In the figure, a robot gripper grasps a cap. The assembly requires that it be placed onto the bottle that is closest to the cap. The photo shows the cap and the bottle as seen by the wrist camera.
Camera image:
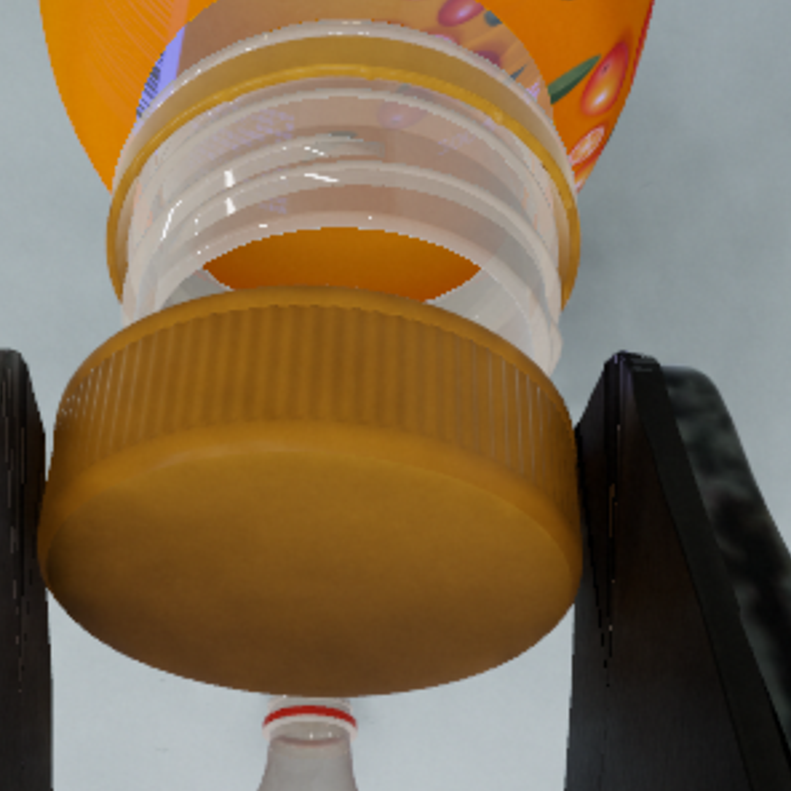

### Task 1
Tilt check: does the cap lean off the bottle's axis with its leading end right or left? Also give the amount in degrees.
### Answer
1 degree right

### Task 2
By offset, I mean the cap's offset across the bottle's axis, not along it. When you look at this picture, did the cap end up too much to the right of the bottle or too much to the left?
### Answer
left

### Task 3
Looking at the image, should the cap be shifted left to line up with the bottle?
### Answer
No

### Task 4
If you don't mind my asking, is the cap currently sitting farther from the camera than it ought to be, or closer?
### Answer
farther

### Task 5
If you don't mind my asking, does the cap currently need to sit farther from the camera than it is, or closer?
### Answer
closer
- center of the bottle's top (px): (339, 379)
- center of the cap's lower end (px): (313, 466)
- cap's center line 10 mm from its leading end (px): (308, 579)
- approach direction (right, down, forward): [0.02, -0.86, 0.51]
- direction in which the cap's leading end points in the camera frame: [0.04, -0.87, 0.50]
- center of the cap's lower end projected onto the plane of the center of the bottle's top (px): (315, 395)
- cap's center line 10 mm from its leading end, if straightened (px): (310, 578)
